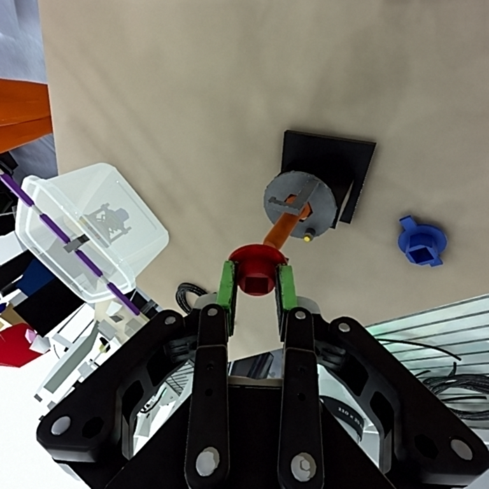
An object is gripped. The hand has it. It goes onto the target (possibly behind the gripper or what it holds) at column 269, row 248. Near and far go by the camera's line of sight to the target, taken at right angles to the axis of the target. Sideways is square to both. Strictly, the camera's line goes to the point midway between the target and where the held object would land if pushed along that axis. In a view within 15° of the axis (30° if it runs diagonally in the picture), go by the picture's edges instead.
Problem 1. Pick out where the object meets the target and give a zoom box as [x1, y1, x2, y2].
[220, 210, 330, 320]
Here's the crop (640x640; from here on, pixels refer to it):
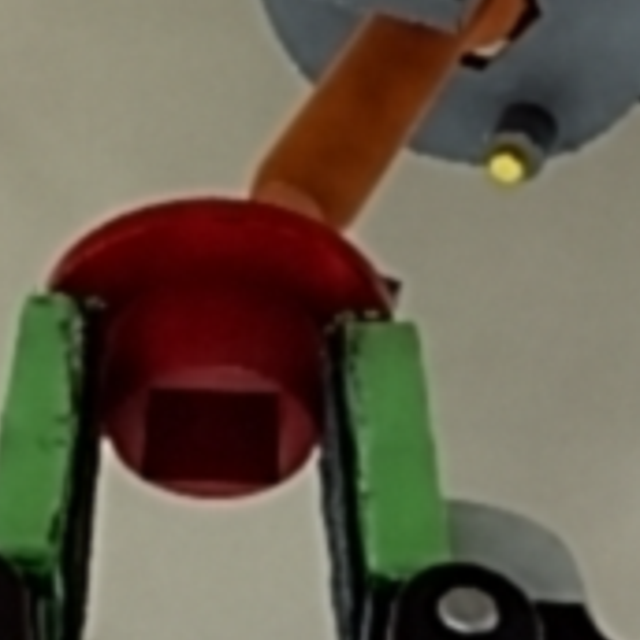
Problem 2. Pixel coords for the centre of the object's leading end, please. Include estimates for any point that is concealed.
[215, 328]
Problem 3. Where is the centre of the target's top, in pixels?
[287, 221]
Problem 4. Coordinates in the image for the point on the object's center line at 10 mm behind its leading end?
[213, 394]
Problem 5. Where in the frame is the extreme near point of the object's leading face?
[285, 205]
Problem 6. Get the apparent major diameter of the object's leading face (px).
355
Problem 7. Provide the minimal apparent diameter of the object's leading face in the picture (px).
247
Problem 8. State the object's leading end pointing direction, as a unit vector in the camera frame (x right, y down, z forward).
[0.06, -0.65, 0.76]
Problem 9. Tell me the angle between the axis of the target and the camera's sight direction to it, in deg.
46
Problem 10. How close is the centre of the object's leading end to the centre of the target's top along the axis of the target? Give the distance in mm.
20.7 mm
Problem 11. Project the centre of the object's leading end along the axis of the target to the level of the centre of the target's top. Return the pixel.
[289, 220]
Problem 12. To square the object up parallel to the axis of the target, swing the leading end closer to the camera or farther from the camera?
Closer
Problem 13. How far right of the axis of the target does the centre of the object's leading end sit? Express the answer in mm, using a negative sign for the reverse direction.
0.2
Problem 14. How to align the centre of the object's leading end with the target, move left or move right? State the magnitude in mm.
0.2 mm left
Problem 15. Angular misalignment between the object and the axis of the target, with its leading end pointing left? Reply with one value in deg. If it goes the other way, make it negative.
23
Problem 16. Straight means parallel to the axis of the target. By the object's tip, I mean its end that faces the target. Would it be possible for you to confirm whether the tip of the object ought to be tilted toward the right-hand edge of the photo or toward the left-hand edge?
It ought to be tilted toward the right-hand edge.
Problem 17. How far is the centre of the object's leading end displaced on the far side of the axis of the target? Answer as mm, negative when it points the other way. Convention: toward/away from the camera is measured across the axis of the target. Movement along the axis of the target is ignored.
-0.3
